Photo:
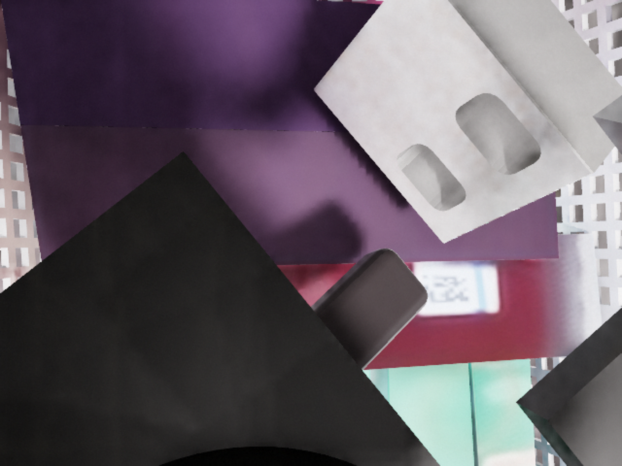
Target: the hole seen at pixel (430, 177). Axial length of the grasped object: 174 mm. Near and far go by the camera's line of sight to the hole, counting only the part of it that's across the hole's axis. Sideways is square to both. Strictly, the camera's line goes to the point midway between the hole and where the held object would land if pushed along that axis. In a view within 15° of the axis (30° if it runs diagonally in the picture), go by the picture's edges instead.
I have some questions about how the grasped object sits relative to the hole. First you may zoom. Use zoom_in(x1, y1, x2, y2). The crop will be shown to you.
zoom_in(240, 60, 590, 410)
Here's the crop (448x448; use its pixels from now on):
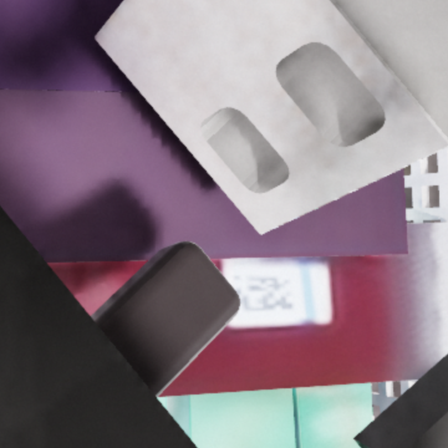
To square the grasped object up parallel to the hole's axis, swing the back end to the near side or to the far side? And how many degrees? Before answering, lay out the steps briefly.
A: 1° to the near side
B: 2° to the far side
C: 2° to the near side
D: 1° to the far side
If it were straight, the grasped object would be seen about 57° from end-on
It's seen about 59° from end-on
Its back end leans 59 - 57 = 2° to the far side, so its leading end points to the near side
Final answer: C
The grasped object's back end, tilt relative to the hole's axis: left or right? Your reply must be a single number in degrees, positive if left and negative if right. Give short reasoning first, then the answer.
Leading end at (207, 271)
20 mm back along its center line: (157, 321)
If it were straight, that would be at (160, 322)
The difference has a component of 2.5 px left
At about 4.19 px/mm, that's 2.5 / 4.19 = 0.6 mm
Its back end leans asin(0.6 / 20) = 2° that way, so its leading end points right
Final answer: +2
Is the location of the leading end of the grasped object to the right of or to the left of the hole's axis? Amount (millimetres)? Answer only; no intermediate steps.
right, 14.8 mm
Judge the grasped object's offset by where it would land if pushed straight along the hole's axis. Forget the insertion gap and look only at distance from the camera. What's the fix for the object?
Move it toward the camera.
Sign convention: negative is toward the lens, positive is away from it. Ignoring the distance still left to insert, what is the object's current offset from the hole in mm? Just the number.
16.6
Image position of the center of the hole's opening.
(243, 150)
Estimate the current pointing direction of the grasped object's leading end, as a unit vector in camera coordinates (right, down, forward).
[0.68, -0.57, 0.46]
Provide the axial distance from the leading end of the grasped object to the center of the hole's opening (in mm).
23.0 mm
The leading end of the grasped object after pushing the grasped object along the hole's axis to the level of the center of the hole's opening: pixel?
(256, 219)
